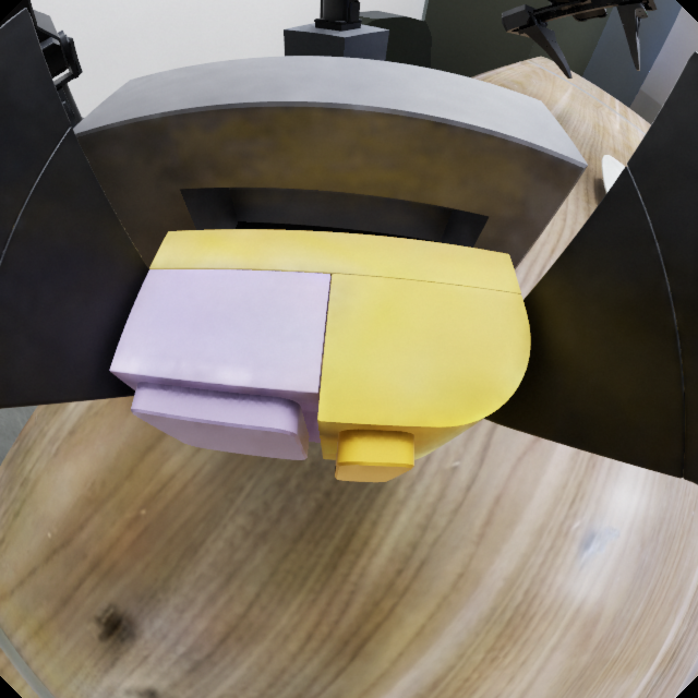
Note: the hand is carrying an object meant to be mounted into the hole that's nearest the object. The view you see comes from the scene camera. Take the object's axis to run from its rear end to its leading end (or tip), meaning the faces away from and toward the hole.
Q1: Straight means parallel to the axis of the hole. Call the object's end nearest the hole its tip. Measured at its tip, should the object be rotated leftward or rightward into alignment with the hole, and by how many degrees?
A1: Rightward, 2°
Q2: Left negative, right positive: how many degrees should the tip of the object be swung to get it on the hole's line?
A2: 2°
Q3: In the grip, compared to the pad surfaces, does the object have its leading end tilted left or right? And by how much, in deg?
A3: left, 1°
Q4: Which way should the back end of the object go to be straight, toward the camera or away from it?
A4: Away from the camera, by 4°.
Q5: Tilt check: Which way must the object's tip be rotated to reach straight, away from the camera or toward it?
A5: The tip must be rotated 4° toward the camera.
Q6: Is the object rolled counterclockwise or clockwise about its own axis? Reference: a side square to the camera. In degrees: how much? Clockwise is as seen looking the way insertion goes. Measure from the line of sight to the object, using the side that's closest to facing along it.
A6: counterclockwise, 2°
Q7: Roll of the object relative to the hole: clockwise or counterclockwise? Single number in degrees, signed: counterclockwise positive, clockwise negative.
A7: 0
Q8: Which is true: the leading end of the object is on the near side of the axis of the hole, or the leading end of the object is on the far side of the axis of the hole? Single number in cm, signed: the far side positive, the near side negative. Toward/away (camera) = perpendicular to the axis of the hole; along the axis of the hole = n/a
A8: -0.1
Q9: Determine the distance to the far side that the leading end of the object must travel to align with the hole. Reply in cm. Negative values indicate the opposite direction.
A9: 0.1
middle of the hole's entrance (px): [328, 245]
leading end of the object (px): [334, 288]
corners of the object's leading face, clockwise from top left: [168, 230], [509, 253], [456, 337], [212, 320]
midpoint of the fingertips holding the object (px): [338, 375]
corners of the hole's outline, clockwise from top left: [179, 189], [489, 216], [443, 299], [217, 276]
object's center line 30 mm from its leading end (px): [321, 432]
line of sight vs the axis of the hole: 49°
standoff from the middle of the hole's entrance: 1.2 cm
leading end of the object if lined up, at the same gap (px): [320, 289]
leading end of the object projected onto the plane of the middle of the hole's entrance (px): [341, 244]
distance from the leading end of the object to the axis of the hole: 0.3 cm
